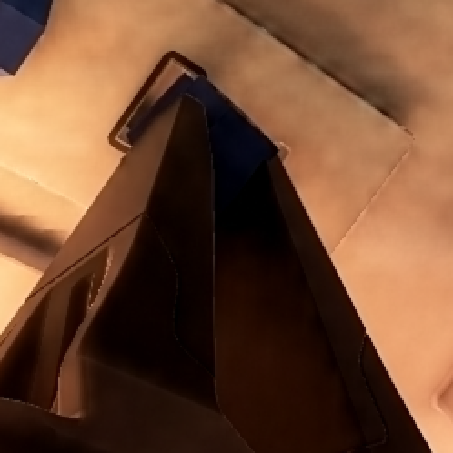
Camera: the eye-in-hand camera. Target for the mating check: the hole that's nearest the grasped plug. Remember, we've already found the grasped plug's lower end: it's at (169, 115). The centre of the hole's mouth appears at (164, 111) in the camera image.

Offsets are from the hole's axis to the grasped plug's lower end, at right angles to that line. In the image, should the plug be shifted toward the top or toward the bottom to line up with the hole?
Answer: Toward the bottom

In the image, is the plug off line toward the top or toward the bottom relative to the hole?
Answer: Toward the top

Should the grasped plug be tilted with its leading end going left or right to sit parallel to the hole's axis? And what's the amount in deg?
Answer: 0°

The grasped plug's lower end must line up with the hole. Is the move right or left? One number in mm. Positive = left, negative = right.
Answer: -0.1

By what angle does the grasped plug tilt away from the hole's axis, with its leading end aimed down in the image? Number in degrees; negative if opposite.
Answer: 0
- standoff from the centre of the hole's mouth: 3.7 mm
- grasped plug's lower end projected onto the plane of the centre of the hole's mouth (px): (164, 108)
